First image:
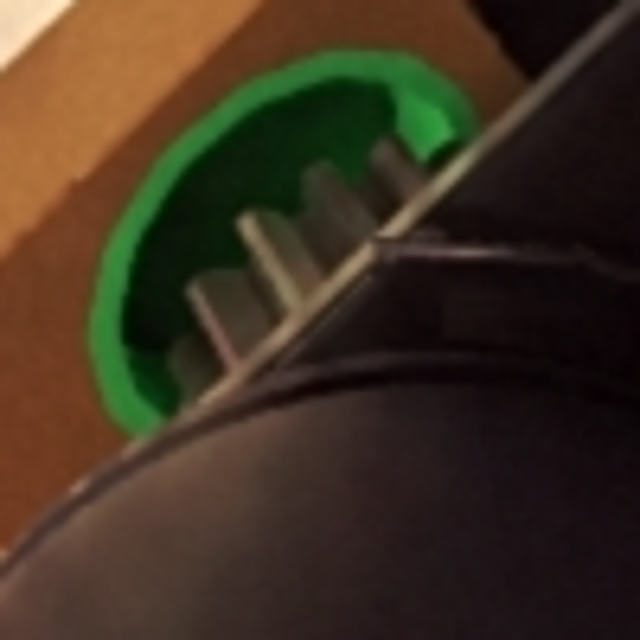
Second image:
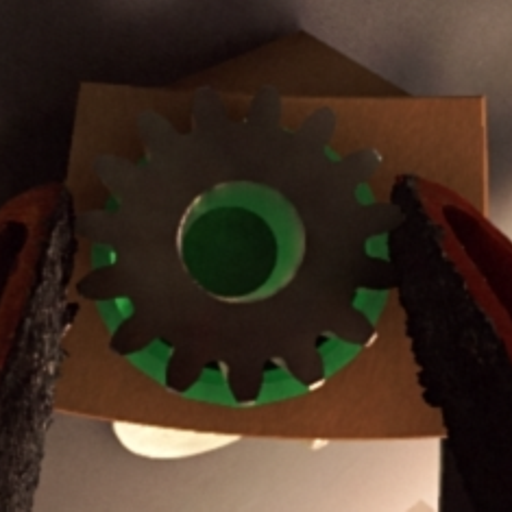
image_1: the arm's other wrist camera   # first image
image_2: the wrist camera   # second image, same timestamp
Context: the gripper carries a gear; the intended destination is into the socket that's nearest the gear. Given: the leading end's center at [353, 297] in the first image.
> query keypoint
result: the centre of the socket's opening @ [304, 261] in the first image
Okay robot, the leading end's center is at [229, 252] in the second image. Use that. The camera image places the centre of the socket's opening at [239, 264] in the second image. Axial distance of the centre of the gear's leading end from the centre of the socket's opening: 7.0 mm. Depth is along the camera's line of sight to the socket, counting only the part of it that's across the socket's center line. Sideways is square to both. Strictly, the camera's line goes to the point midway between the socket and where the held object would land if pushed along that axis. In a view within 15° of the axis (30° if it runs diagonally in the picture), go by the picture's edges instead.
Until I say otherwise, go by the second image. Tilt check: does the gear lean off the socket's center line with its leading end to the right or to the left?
Left
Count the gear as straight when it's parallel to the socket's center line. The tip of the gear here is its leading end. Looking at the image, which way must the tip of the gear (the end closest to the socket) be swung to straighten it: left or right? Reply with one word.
right
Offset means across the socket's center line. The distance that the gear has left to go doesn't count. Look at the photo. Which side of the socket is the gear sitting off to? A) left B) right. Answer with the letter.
A
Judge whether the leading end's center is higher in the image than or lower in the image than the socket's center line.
Higher
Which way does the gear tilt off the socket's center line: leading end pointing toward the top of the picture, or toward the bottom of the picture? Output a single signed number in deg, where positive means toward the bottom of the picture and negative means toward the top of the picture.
2
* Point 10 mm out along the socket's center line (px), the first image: [351, 314]
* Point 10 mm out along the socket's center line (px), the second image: [235, 264]
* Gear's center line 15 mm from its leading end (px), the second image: [236, 246]
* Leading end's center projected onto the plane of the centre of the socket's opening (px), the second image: [232, 252]
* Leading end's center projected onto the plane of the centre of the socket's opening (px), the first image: [320, 261]
